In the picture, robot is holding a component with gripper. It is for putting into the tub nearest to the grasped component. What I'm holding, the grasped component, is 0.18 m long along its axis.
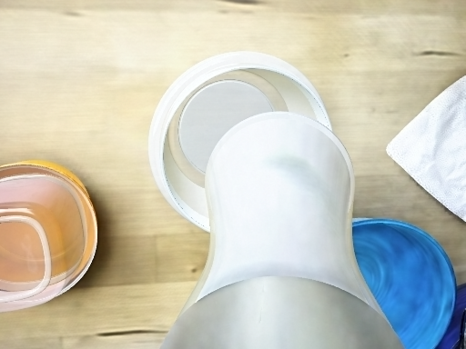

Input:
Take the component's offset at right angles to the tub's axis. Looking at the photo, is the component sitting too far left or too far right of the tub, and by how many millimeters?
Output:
Too far right, 5.5 mm
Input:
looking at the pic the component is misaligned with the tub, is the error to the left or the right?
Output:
to the right
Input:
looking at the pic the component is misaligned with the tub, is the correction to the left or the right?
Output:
to the left
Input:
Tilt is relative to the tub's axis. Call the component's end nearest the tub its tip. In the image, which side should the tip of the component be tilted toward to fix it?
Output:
Left
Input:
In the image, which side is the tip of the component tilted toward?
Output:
Right
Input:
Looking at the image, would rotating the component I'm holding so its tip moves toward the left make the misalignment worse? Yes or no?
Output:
No
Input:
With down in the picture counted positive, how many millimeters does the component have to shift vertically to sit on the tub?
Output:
-3.7 mm
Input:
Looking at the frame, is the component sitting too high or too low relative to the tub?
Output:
Too low
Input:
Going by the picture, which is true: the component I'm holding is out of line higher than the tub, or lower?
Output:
lower
